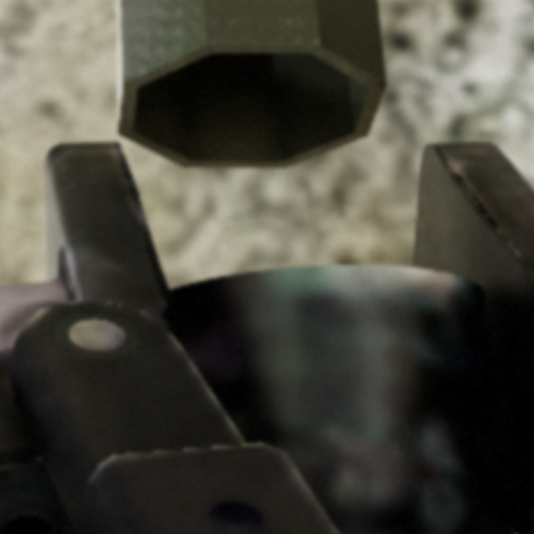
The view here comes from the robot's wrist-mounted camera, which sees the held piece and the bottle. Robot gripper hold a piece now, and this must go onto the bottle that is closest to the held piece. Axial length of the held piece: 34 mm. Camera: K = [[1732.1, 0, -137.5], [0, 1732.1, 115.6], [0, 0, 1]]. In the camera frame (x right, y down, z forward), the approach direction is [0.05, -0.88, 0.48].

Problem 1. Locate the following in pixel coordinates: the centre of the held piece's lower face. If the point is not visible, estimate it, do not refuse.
(303, 310)
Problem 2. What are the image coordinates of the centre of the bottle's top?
(248, 110)
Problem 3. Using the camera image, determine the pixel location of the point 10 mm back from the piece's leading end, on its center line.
(315, 422)
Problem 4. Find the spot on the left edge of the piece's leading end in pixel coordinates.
(129, 322)
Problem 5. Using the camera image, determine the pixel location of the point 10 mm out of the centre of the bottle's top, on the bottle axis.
(254, 206)
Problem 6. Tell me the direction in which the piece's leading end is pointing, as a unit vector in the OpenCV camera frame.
[-0.01, -0.94, 0.35]
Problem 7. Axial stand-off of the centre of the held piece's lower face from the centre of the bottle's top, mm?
19.9 mm
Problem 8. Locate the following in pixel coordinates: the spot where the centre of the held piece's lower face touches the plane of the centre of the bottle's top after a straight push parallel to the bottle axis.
(288, 115)
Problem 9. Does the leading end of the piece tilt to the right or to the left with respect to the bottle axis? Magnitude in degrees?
1° left
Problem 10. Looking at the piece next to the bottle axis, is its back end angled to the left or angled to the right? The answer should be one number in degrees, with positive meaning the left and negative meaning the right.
-1
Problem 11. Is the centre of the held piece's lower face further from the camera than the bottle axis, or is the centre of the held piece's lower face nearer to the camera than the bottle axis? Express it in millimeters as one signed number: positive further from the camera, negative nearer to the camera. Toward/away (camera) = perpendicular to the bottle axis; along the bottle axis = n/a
1.5
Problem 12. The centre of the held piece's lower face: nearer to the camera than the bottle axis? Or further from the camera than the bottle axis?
further
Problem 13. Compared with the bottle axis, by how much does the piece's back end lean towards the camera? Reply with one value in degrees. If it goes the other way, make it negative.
-9
